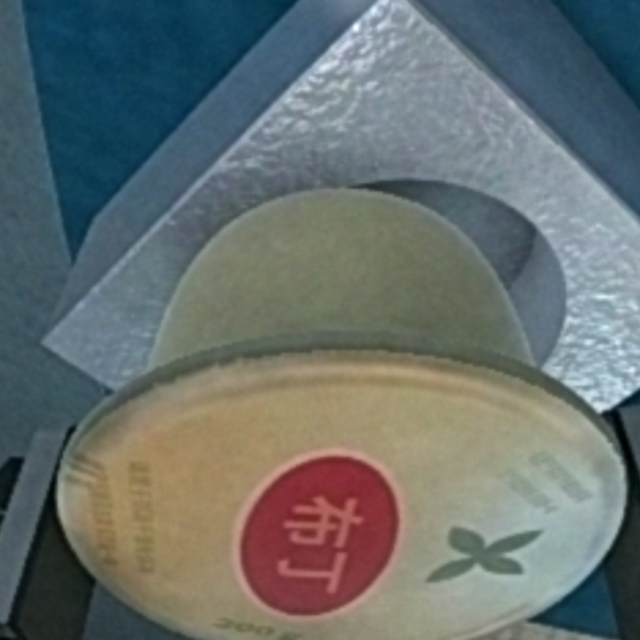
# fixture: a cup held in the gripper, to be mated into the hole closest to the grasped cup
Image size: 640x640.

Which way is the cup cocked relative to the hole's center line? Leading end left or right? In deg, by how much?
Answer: left, 0.7 degrees
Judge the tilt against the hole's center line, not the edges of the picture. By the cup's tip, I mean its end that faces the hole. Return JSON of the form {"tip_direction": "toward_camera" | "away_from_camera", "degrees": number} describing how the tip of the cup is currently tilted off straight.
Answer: {"tip_direction": "toward_camera", "degrees": 1.6}
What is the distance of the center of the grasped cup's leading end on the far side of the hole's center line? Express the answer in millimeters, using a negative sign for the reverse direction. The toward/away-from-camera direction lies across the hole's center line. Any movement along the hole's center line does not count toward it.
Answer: -8
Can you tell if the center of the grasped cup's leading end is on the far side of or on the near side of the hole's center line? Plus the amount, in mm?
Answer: near side, 8 mm
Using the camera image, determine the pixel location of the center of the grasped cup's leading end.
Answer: (339, 309)
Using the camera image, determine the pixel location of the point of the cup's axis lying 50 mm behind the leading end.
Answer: (343, 550)
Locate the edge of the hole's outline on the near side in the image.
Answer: (399, 179)
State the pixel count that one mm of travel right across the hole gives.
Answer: 5.3
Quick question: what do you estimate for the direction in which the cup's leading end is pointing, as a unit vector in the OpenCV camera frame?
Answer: [-0.01, -0.50, 0.87]
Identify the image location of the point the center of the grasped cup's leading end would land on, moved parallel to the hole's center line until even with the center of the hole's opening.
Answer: (339, 293)
